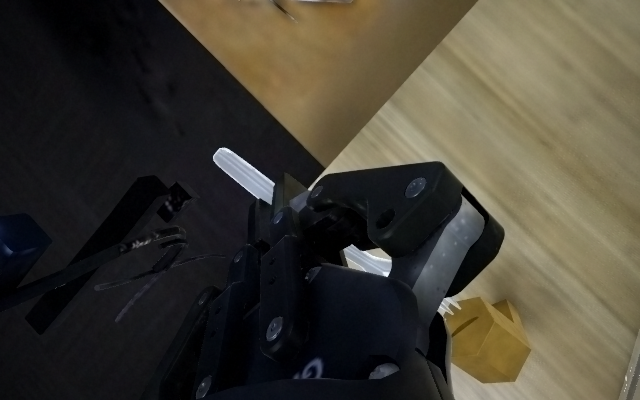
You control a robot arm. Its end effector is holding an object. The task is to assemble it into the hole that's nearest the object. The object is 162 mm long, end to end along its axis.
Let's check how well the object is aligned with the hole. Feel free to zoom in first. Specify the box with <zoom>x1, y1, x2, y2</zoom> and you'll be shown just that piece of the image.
<zoom>370, 210, 560, 400</zoom>
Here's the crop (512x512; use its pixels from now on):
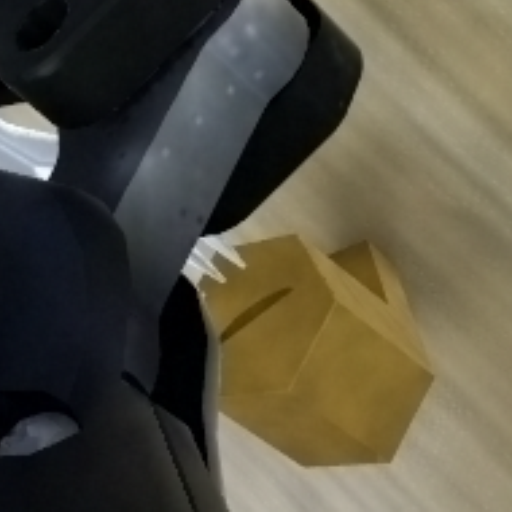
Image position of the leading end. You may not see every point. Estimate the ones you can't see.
[214, 290]
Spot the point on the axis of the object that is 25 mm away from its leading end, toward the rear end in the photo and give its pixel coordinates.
[142, 239]
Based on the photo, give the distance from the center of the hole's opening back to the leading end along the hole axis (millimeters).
20
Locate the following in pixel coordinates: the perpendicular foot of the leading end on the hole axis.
[193, 273]
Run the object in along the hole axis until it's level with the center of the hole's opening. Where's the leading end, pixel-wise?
[272, 332]
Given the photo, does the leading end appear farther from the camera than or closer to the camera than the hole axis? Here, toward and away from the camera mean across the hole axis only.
closer
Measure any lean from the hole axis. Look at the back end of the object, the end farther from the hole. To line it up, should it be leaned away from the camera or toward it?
Away
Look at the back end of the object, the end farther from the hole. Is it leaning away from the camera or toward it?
Toward it
